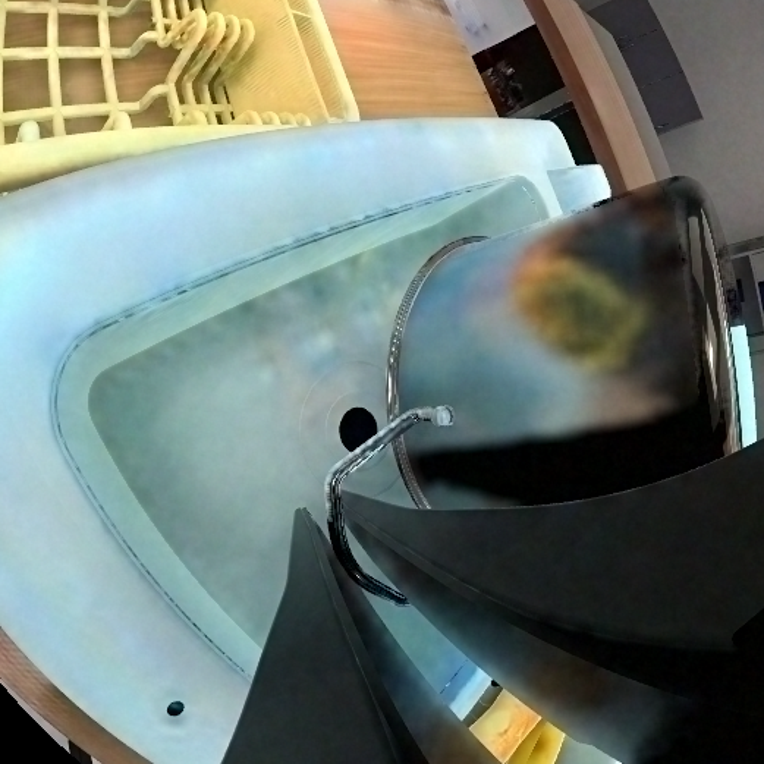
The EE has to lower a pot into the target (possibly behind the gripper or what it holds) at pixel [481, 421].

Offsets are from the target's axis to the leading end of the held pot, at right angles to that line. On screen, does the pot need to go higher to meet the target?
No
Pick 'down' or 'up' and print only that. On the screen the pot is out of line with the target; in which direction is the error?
up
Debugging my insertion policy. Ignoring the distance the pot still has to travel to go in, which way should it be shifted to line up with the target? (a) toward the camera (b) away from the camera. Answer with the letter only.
a
